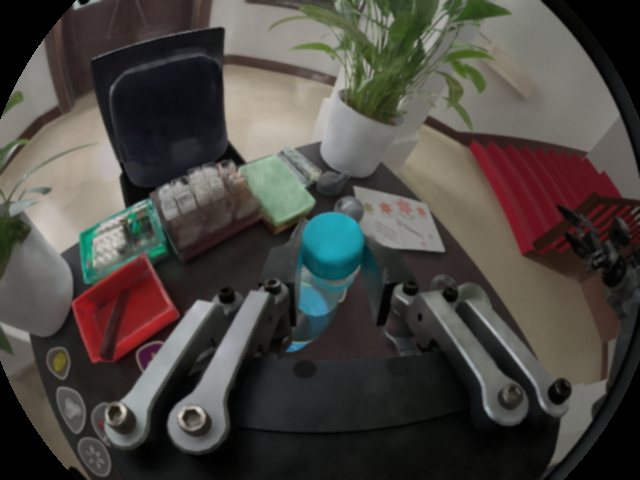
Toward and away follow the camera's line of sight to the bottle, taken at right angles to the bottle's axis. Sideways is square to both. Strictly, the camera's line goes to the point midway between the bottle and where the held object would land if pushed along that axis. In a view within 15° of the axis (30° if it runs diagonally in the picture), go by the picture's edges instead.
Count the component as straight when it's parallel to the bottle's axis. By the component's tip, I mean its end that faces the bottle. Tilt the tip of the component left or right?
Left

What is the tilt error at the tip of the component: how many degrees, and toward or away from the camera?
8° away from the camera

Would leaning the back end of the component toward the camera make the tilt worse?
Yes

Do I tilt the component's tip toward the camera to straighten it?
Yes.

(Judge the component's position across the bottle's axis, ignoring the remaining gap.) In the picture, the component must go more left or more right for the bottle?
More right

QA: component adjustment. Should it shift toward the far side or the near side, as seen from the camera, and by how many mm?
Far side, 7.1 mm

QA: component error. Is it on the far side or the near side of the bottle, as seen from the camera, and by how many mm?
Near side, 7.1 mm
